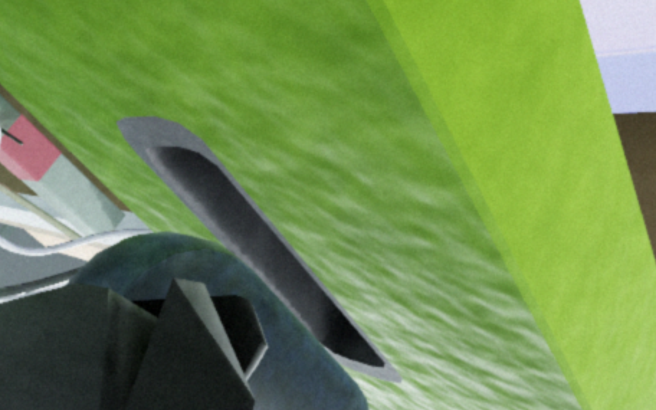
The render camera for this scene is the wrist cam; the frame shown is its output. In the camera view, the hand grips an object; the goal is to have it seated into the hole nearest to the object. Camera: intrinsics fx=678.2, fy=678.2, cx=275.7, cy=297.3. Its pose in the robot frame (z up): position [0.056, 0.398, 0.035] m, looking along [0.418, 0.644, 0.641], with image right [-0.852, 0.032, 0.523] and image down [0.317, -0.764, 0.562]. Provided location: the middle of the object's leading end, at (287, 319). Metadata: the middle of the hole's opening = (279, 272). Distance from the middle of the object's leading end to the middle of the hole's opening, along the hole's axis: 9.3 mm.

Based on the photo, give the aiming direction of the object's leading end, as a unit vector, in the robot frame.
[-0.57, 0.82, 0.00]
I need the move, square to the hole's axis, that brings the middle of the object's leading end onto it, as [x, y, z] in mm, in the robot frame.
[10.2, 7.0, 5.2]
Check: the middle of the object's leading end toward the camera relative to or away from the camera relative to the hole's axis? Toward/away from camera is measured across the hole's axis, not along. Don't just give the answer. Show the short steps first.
Leading end at (287, 319), hole at (279, 272)
Gap along the axis ≈ 9.3 mm
Pushed straight in, it lands at (321, 263)
Its miss has a component of 29.9 px toward the camera
Scale that way ≈ 2.36 px/mm
Offset = 29.9 / 2.36 = 12.7 mm
Final answer: Toward
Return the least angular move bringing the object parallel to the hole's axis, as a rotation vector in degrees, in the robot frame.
[0, 0, 0]
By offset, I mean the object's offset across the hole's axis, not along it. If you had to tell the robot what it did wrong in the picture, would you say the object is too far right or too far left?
I'd say it's too far right.
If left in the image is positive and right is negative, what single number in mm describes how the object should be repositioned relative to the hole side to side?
+4.6 mm
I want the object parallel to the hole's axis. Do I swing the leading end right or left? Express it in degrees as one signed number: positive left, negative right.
0
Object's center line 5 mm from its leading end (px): (267, 350)
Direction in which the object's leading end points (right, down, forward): [0.52, -0.81, 0.29]
